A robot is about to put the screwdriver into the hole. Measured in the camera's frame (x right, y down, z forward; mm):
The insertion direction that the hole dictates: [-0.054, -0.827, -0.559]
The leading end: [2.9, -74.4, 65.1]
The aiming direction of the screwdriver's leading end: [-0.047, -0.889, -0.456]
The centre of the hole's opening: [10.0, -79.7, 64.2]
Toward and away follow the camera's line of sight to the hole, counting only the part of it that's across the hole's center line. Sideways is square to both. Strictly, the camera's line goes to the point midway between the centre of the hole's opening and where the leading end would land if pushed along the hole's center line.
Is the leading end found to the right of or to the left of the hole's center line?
left
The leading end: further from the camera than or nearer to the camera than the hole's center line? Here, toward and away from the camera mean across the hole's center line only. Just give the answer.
nearer
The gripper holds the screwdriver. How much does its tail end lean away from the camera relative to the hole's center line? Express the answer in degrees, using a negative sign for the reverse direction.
-7
